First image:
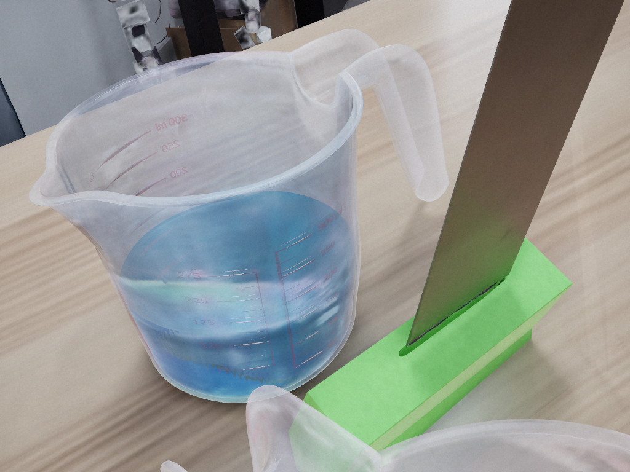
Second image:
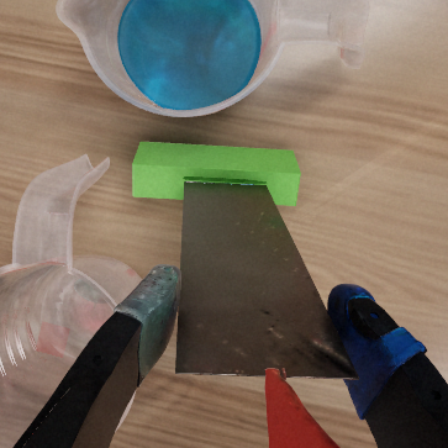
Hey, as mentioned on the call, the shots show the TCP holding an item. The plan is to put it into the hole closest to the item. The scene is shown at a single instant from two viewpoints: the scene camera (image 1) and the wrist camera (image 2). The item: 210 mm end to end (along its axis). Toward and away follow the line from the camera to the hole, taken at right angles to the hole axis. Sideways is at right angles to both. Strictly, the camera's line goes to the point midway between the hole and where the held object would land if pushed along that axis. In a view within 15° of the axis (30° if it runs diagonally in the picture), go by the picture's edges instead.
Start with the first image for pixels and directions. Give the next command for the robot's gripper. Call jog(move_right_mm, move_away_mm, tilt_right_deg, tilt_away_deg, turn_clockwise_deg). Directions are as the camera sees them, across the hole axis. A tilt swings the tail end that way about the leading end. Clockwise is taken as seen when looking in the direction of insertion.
jog(-0.4, -0.1, 10, -6, 0)
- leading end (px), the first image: (459, 309)
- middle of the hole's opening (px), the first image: (454, 314)
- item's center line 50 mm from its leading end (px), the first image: (511, 174)
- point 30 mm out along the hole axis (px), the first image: (495, 258)
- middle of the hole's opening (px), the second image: (224, 180)
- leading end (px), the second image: (225, 183)
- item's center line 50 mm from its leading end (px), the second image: (235, 217)
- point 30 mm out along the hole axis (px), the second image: (225, 209)
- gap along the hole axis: 0.0029 m
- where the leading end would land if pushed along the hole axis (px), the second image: (225, 180)
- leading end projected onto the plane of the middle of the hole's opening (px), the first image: (455, 314)
